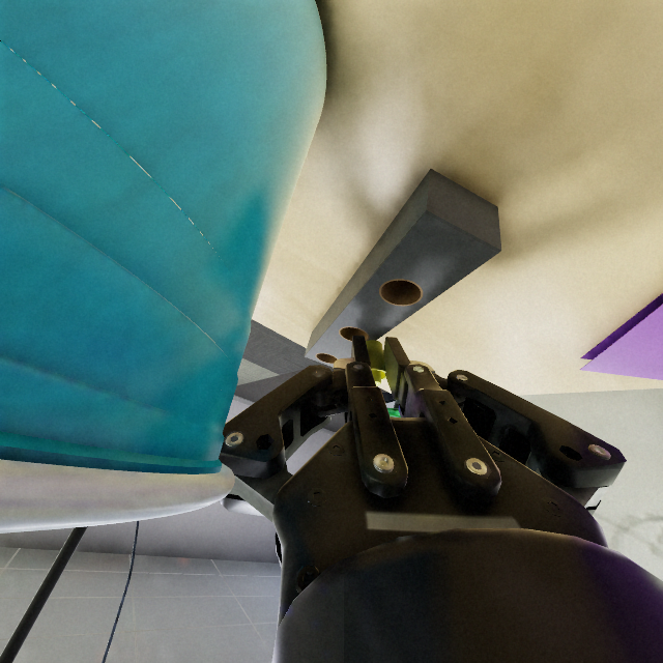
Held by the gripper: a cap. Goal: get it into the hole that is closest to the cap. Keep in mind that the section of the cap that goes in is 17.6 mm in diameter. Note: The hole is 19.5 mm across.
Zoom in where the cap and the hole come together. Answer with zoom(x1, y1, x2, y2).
zoom(310, 300, 420, 410)
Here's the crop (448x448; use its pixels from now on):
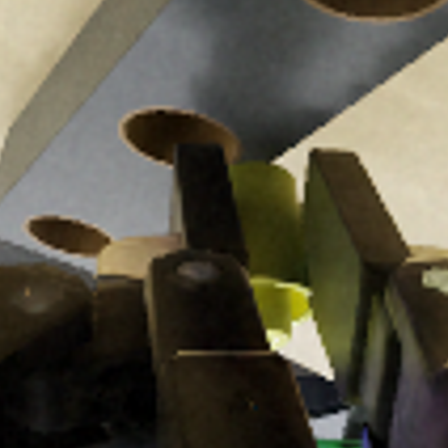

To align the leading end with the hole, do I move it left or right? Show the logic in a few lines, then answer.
Leading end at (251, 185), hole at (179, 140)
Gap along the axis ≈ 4.4 mm
Pushed straight in, it lands at (255, 162)
Its miss has a component of 79.2 px right
Scale that way ≈ 5.95 px/mm
Offset = 79.2 / 5.95 = 13.3 mm
=> left

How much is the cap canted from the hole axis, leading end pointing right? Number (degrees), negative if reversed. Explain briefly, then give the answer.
Leading end at (251, 185)
20 mm back along its center line: (259, 294)
If it were straight, that would be at (230, 296)
The difference has a component of 26.9 px right
At about 6.42 px/mm, that's 26.9 / 6.42 = 4.2 mm
Its rear end leans asin(4.2 / 20) = 12° that way, so its leading end points left
=> -12
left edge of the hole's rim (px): (123, 129)
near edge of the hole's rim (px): (183, 112)
